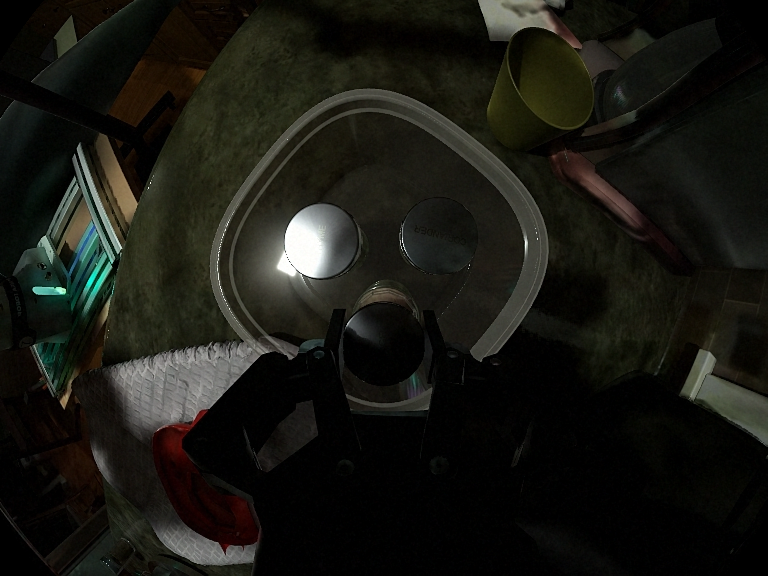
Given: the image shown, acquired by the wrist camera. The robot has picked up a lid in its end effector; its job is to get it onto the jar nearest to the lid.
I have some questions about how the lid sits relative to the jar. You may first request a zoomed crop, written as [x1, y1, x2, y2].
[290, 250, 440, 400]
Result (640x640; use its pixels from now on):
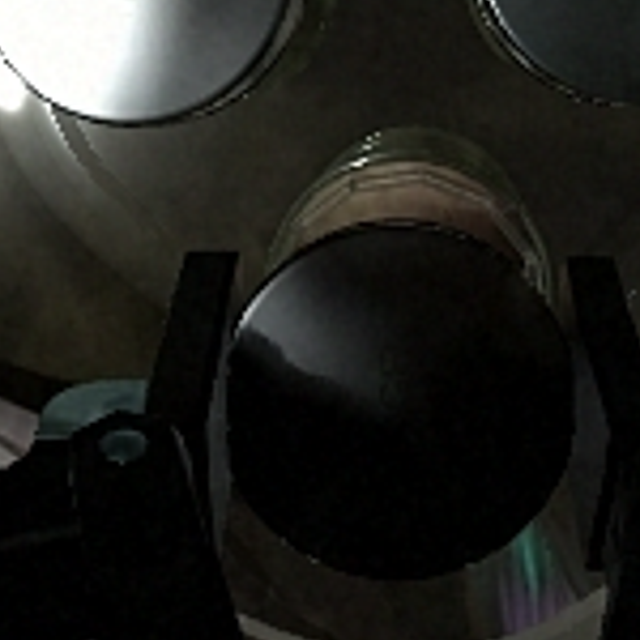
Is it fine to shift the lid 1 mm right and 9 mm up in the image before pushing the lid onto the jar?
Not yet. Tilt the lid's back end 7 degrees down in the image, pivoting on its leading end. Then make that move, and guide it straight on.
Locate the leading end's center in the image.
[397, 390]
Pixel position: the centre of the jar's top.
[405, 316]
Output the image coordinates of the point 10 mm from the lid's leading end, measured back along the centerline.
[396, 402]
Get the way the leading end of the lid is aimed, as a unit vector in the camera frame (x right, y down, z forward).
[0.01, 0.04, 1.00]
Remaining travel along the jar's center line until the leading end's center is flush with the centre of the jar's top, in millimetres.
Can't tell exactly from nearly end-on: probably 0 to 11 mm. A look from the side would help.
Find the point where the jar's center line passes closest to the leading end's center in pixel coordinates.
[404, 323]
